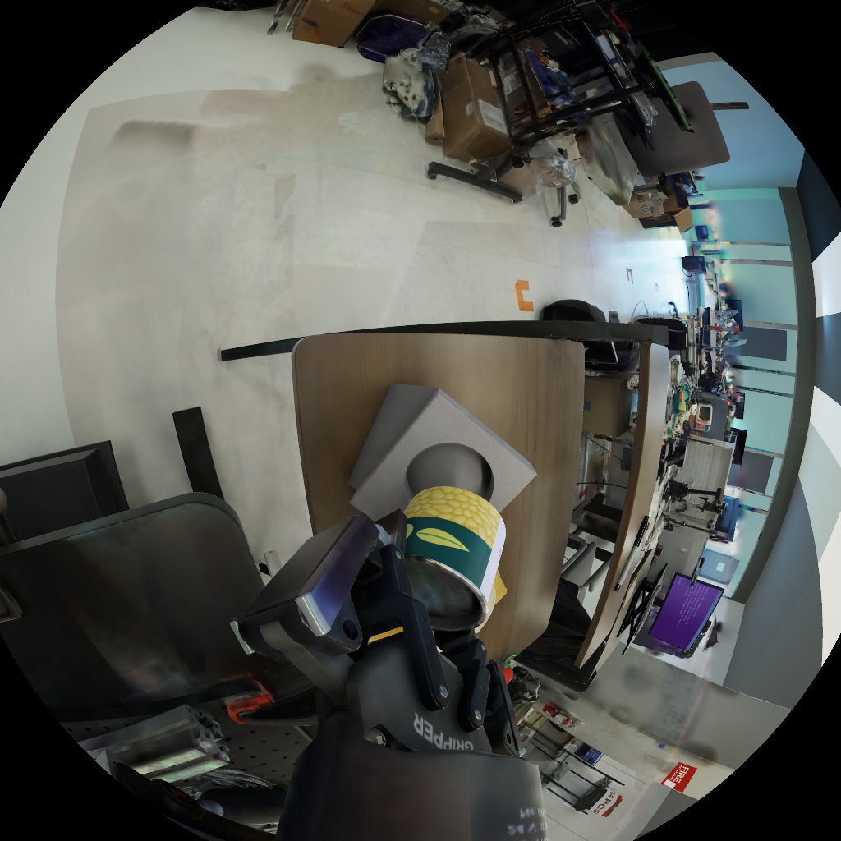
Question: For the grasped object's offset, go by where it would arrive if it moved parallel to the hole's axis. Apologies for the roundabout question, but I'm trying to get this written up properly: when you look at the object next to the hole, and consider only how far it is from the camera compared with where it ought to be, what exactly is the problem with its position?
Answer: It's too far from the camera
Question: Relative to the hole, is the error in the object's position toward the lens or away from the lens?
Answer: Away from the lens
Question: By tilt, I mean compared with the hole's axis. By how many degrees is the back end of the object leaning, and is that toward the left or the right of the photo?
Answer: 16°, toward the left.
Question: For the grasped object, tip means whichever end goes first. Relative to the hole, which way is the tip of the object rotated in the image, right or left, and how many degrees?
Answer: Right, 16 degrees
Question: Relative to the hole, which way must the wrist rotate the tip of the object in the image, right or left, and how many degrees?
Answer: Left, 16 degrees
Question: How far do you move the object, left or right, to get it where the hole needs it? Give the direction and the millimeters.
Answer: 4 mm left
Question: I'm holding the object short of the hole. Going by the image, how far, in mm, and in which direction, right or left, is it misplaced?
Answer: 4 mm, right
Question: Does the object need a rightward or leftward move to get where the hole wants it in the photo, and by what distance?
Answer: Leftward, 4 mm
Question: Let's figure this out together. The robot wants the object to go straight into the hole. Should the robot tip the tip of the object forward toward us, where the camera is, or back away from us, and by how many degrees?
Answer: Back away from us, 11 degrees.
